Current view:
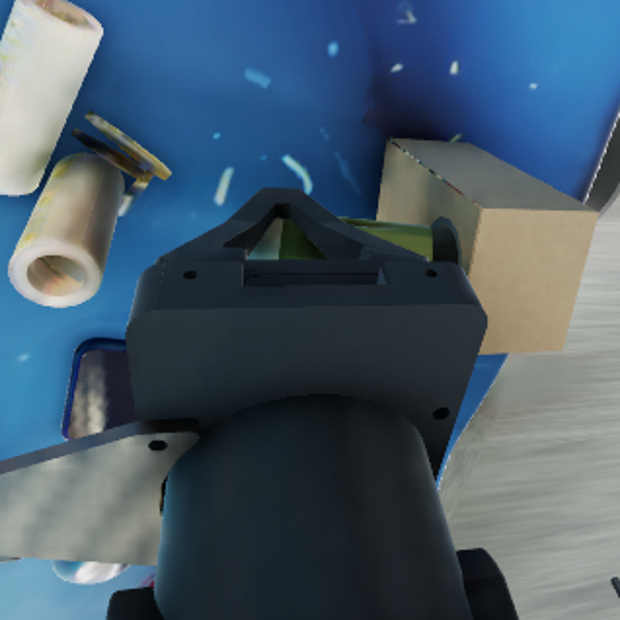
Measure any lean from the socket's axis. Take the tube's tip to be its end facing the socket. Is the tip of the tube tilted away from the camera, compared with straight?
No
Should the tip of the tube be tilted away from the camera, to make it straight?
Yes
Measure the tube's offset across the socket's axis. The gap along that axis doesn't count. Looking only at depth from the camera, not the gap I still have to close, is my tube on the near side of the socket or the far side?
It's on the far side.
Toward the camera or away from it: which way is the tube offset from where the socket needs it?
Away
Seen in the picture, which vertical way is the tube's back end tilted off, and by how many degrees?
Up, 6°
